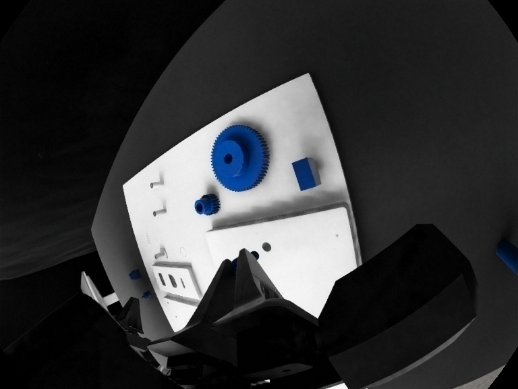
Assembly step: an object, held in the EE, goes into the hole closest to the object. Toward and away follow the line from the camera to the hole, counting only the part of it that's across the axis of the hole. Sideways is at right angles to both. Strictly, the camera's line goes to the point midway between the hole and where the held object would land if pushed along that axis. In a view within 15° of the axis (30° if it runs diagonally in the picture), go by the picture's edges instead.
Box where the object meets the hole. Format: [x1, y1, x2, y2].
[210, 200, 310, 300]
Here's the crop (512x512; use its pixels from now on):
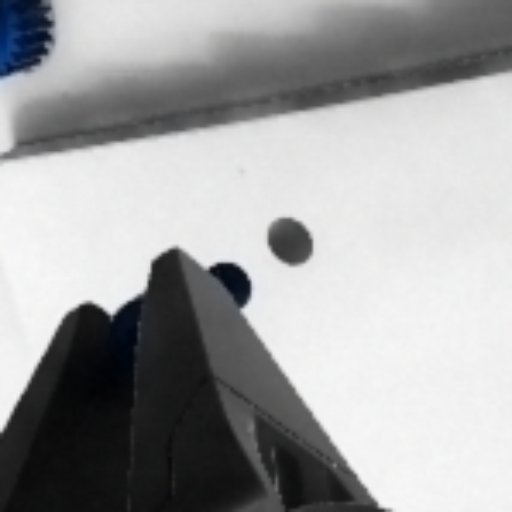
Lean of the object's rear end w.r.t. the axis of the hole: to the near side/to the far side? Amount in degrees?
Unclear from this view: probably between 33° to the near side and 4° to the near side. I'd look again from closer, or from another side.
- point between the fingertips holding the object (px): x=143, y=302
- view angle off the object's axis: 27°
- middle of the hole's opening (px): x=289, y=241
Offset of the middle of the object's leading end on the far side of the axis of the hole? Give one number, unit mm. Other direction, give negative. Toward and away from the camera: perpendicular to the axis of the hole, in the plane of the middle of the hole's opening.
-3.0
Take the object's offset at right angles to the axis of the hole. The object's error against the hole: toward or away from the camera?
Toward
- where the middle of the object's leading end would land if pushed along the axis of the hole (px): x=300, y=232
